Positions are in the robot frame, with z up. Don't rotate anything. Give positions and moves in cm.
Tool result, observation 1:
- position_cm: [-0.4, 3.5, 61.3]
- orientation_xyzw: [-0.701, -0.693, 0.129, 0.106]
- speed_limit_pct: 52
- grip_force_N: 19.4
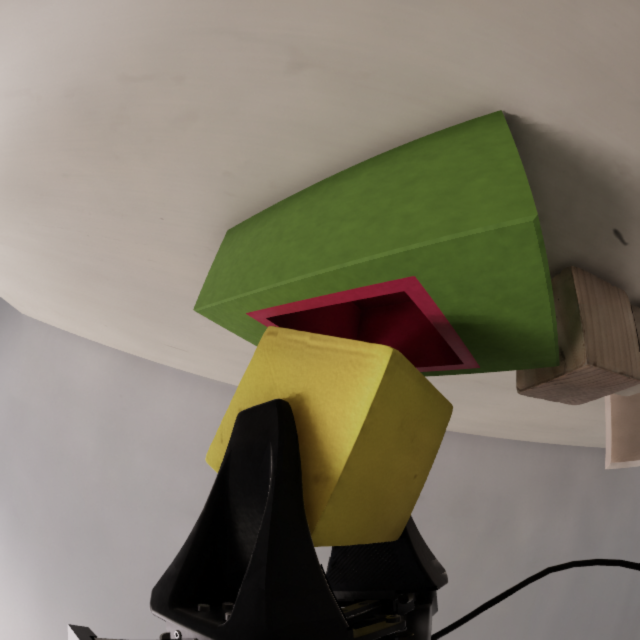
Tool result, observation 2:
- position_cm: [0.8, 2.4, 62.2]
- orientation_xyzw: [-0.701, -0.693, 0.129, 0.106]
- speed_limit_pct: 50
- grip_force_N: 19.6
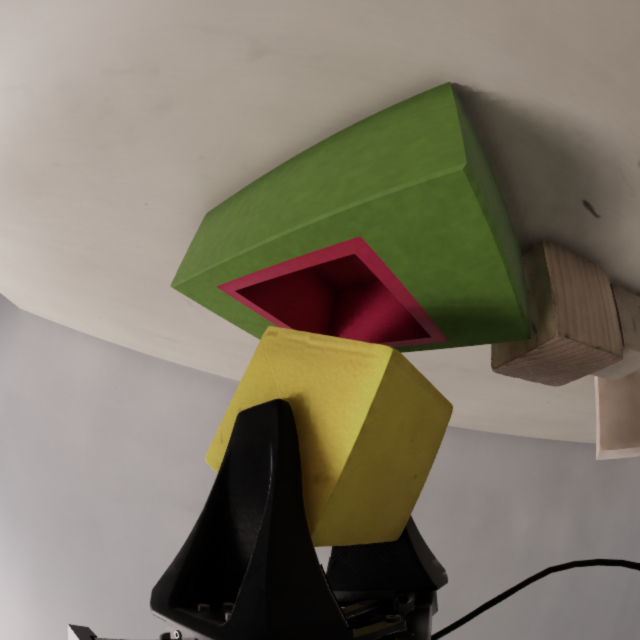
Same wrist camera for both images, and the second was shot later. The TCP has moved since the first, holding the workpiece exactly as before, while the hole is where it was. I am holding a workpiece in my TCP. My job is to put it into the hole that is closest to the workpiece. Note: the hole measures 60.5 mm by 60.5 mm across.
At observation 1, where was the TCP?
[-0.4, 3.5, 61.3]
